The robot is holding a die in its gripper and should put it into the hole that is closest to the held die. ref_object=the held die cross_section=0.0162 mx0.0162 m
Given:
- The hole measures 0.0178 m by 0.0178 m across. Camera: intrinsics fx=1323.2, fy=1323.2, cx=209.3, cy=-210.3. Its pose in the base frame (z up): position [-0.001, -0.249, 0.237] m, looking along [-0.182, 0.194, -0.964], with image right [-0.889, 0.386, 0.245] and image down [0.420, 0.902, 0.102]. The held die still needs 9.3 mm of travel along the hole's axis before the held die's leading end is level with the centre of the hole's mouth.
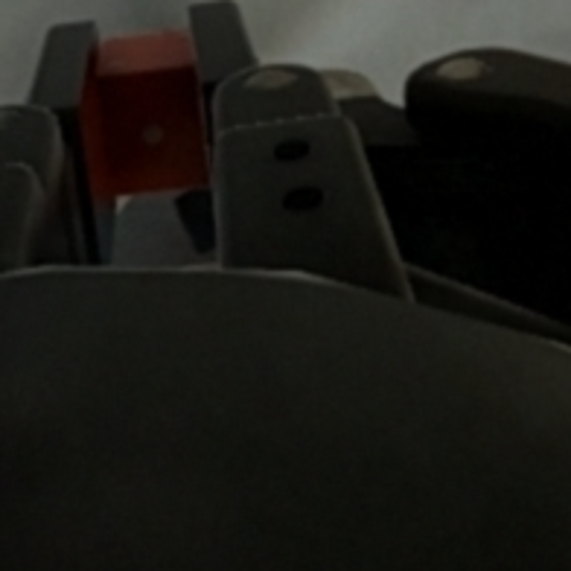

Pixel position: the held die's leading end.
(169, 167)
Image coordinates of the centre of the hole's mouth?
(243, 196)
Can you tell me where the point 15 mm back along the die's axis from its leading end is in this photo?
(151, 58)
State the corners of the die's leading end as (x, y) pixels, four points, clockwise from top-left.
(118, 149), (233, 136), (225, 188), (99, 202)
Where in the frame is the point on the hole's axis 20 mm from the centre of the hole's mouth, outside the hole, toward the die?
(185, 68)
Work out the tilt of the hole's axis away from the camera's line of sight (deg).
63 degrees
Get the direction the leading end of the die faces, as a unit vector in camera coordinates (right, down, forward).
[0.15, 0.98, 0.14]
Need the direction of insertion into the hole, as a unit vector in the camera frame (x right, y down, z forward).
[0.39, 0.90, 0.19]
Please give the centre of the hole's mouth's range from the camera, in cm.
18.6 cm
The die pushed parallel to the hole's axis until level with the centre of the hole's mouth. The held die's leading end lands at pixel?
(196, 227)
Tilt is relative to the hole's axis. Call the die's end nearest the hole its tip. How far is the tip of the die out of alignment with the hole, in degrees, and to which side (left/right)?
15 degrees, left
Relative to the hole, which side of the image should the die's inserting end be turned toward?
Right
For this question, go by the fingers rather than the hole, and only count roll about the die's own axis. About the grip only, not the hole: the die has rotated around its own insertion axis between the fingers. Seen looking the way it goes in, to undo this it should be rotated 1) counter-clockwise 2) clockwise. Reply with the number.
1
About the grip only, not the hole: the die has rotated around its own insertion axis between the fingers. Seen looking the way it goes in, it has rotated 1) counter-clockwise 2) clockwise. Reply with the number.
2
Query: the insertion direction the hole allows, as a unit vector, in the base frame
[0.00, 1.00, 0.00]
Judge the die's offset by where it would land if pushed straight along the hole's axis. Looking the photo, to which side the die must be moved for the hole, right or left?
Right
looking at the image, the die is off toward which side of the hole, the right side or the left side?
the left side
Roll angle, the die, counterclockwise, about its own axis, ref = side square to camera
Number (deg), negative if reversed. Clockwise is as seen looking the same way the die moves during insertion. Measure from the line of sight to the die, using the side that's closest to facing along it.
-10
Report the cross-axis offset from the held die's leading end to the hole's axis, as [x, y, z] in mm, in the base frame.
[-7.4, 0.0, -1.4]
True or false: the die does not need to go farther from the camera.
False
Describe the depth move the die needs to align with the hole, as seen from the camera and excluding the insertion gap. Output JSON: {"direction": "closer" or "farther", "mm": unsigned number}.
{"direction": "farther", "mm": 1.8}
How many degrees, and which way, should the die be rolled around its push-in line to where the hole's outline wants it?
17° counterclockwise.
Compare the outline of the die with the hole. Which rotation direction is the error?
Clockwise
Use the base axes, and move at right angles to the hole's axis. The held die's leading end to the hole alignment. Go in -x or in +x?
-x
